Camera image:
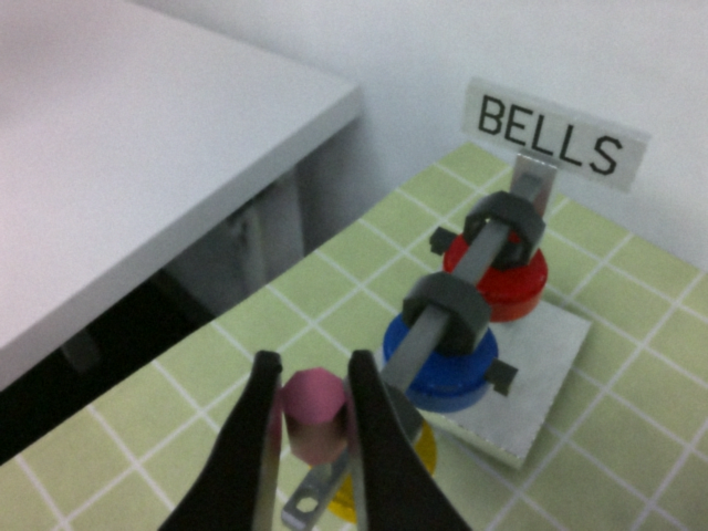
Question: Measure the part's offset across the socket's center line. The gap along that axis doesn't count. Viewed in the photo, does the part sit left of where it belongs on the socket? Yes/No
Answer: No
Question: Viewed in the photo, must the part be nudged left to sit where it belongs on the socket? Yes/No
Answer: Yes
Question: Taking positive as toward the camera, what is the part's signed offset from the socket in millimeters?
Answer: -4.5 mm
